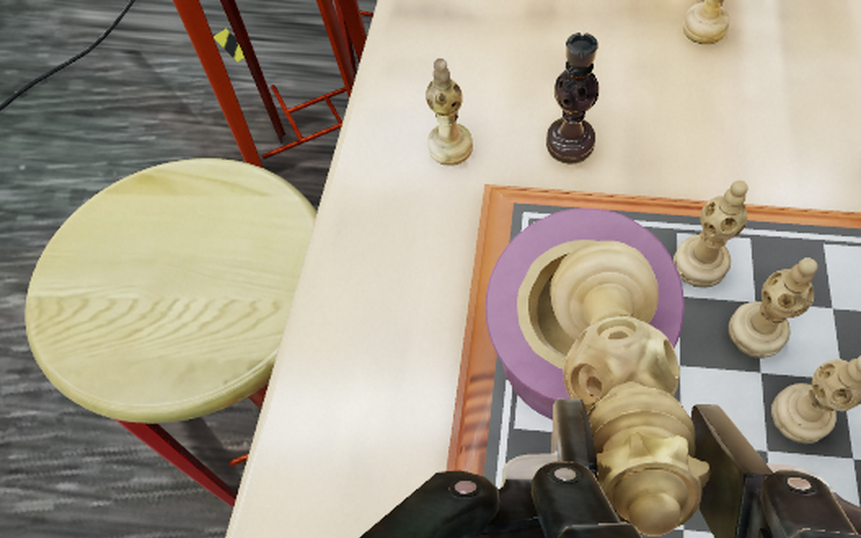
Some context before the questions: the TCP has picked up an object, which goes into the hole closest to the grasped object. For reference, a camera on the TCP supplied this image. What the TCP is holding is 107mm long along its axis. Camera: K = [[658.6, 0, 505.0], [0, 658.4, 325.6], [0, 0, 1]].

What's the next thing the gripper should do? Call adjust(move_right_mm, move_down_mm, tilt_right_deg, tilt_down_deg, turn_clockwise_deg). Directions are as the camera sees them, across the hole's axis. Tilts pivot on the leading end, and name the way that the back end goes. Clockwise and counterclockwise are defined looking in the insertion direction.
adjust(-8.7, 3.7, -9, -32, 0)

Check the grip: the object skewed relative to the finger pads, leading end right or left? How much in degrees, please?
1° left

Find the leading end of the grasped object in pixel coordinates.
(603,290)

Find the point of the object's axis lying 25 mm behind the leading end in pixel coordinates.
(613,324)

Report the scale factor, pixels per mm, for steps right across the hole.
2.6

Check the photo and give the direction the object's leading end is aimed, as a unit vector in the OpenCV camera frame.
[0.00, -0.49, 0.87]

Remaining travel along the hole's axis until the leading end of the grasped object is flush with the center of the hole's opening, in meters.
Unclear when looking along the axis: roughly 0.0020 to 0.0280 m. A side view would settle it.

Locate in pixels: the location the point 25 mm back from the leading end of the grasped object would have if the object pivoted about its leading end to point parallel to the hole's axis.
(599,281)

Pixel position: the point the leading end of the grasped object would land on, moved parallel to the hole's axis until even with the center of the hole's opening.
(605,295)
